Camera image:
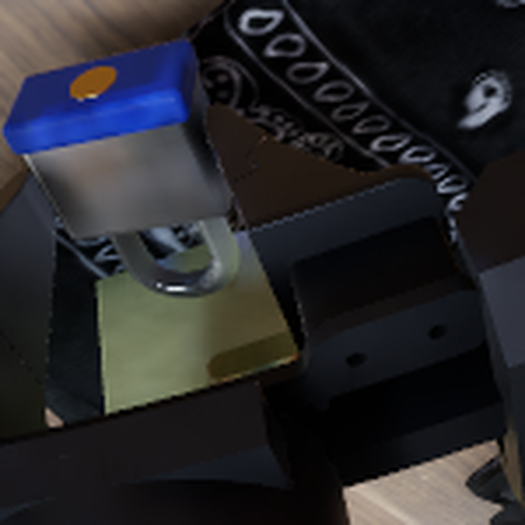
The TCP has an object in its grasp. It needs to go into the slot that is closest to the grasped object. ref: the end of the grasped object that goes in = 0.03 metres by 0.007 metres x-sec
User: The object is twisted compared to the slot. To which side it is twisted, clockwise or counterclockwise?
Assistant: Clockwise
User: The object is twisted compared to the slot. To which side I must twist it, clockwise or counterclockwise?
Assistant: Counterclockwise
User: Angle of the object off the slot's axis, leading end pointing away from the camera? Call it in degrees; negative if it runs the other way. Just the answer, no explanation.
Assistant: 0
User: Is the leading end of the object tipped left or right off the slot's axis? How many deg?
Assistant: Left, 1 degree
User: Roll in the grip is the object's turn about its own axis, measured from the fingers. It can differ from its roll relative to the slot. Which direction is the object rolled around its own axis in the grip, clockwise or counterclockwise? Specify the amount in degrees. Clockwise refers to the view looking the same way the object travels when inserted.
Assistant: Clockwise, 12 degrees
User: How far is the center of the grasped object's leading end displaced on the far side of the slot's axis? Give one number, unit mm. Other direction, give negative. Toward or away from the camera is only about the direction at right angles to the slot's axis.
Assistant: 12
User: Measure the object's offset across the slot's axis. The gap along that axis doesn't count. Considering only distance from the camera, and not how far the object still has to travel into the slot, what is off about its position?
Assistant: It is too far from the camera
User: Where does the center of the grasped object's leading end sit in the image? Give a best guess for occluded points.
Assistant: [199, 293]
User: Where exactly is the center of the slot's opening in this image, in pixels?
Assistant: [263, 351]
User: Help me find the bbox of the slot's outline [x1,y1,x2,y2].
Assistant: [207, 324, 320, 379]
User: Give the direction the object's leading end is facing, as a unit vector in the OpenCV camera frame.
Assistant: [0.35, 0.79, 0.49]
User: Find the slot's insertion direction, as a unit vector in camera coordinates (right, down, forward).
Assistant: [0.37, 0.78, 0.50]
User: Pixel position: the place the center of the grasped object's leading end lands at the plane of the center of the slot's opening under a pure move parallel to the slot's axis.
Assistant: [222, 334]
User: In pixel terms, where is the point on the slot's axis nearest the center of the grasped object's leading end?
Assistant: [242, 309]
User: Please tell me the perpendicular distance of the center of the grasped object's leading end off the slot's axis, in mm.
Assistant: 15 mm
